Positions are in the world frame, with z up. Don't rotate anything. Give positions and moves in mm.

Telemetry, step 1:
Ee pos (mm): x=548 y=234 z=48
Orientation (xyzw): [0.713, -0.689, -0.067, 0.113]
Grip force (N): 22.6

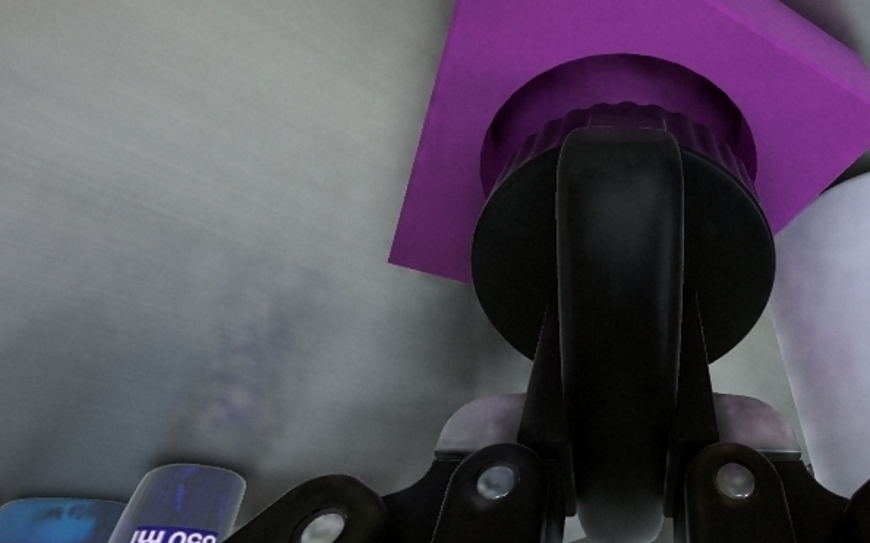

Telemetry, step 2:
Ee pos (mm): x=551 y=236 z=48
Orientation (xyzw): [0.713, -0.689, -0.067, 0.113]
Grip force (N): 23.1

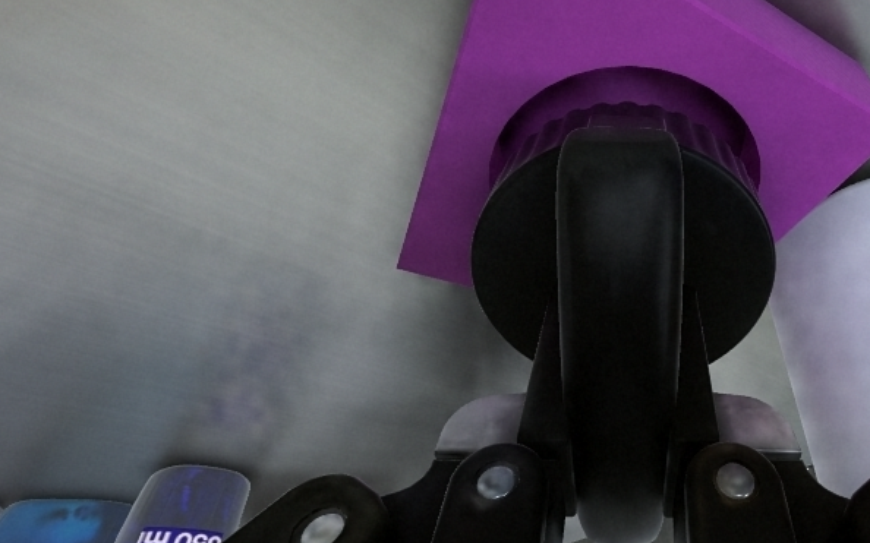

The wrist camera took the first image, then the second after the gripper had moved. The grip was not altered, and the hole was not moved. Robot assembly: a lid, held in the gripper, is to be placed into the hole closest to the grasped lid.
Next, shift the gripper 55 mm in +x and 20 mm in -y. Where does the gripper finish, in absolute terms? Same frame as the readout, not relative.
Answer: x=606 y=216 z=48
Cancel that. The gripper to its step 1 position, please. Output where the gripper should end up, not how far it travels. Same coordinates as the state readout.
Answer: x=548 y=234 z=48
